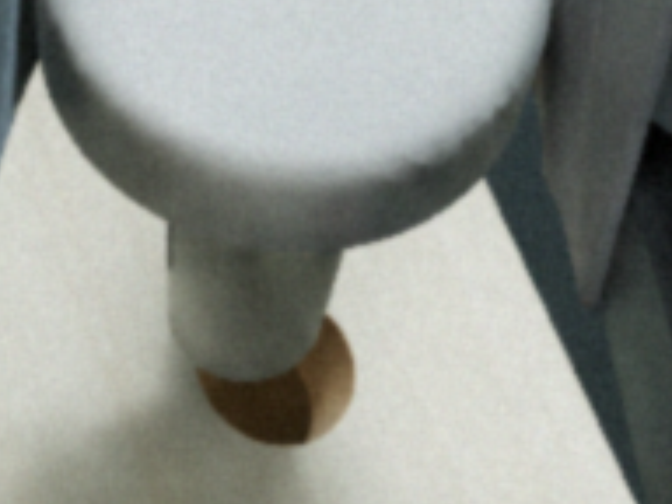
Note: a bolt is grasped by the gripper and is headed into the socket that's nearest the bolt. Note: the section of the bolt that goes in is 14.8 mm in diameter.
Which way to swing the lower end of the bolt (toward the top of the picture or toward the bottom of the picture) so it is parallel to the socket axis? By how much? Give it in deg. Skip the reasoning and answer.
1.9° up

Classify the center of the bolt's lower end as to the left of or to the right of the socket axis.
left

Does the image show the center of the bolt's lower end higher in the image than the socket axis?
yes

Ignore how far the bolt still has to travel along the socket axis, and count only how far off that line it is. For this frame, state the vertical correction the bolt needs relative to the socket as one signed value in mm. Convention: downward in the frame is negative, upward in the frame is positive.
-4.0 mm
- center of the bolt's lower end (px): (244, 311)
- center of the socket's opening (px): (277, 365)
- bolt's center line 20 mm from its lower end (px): (260, 208)
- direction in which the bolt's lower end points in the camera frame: [-0.12, 0.46, 0.88]
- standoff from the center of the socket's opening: 2.2 mm
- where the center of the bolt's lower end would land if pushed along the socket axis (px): (237, 319)
